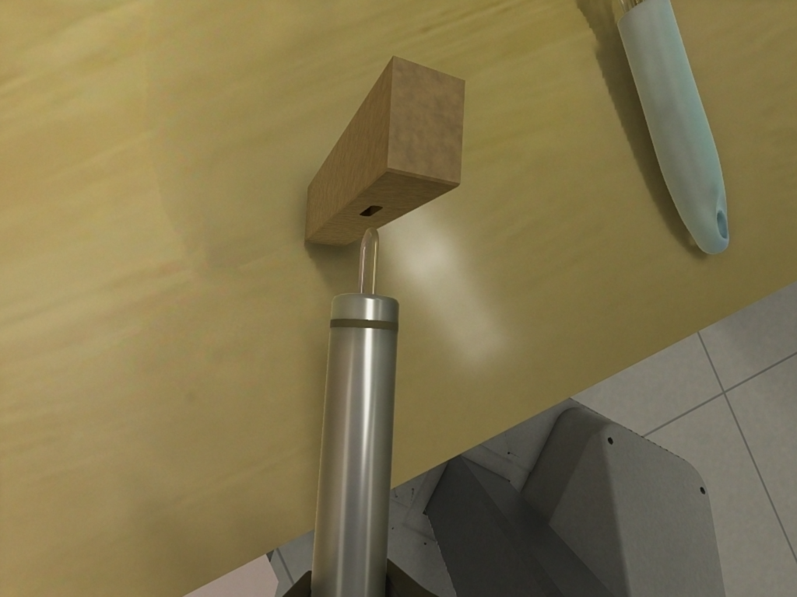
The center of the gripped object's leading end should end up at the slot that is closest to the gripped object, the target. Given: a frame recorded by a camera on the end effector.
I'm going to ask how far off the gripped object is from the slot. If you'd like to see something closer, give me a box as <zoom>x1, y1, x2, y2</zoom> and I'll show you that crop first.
<zoom>280, 160, 490, 370</zoom>
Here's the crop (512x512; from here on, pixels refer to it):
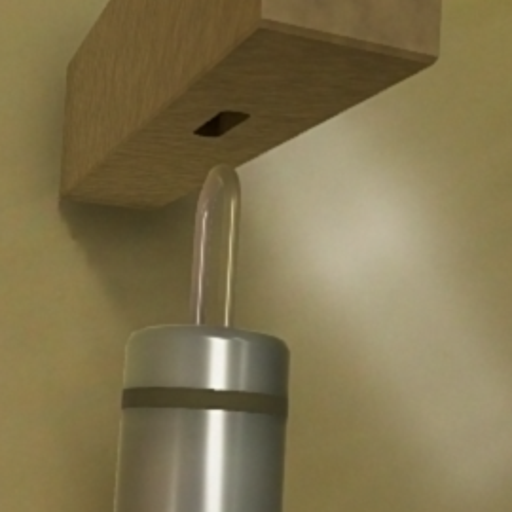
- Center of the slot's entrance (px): (220, 124)
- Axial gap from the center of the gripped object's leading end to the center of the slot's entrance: 6 mm
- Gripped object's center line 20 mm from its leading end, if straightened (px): (210, 332)
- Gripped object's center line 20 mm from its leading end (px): (209, 330)
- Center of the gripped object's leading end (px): (220, 165)
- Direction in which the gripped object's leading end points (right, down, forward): [0.05, -0.99, 0.14]
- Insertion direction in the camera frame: [0.05, -1.00, 0.04]
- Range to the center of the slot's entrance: 11.9 cm
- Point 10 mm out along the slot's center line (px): (216, 204)
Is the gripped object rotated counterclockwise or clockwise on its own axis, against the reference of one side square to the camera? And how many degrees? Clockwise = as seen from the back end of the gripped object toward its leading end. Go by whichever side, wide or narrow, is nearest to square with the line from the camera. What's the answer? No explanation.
20° clockwise
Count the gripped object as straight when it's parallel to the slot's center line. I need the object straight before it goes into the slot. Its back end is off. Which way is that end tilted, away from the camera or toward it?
Toward the camera.
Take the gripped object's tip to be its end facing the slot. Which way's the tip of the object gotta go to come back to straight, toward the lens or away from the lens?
Toward
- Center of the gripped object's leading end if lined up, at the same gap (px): (217, 173)
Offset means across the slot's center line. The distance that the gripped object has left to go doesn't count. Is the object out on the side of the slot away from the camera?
No
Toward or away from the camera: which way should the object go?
Away from the camera
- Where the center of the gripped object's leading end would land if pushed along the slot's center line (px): (223, 115)
